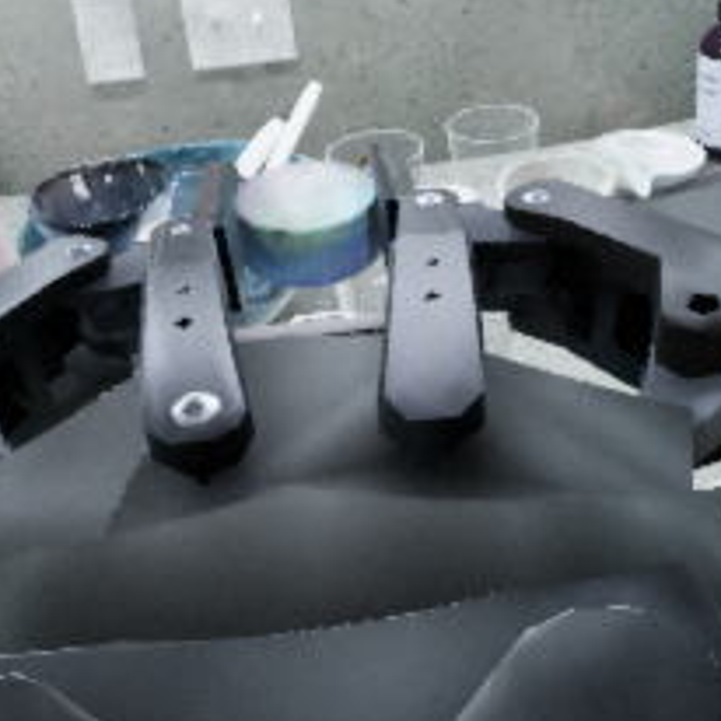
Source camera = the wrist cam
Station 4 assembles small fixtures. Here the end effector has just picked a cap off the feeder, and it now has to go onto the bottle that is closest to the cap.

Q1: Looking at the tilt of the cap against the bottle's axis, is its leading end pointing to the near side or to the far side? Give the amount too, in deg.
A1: far side, 3.1 deg
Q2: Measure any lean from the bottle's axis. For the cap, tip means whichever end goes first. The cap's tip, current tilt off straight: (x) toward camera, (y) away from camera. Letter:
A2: y
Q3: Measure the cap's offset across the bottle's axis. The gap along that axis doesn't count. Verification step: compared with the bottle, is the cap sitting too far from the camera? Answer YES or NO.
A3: YES
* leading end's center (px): (312, 245)
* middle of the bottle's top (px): (324, 346)
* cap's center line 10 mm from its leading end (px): (308, 211)
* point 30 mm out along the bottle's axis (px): (309, 240)
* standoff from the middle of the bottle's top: 19.2 mm
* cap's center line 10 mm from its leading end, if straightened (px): (307, 210)
